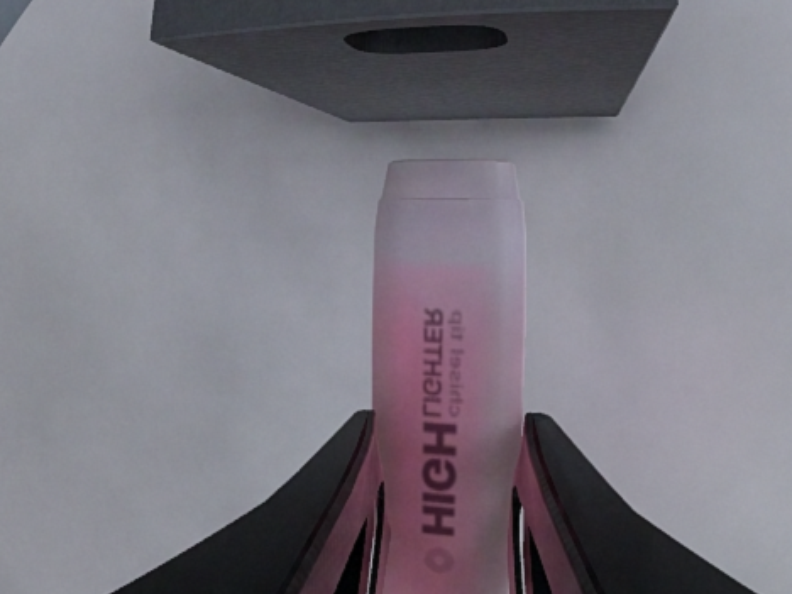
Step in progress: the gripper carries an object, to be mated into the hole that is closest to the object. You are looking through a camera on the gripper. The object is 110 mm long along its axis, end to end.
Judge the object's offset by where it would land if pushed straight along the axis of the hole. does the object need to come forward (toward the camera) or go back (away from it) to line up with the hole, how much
forward, 1.6 mm
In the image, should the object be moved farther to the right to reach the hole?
No
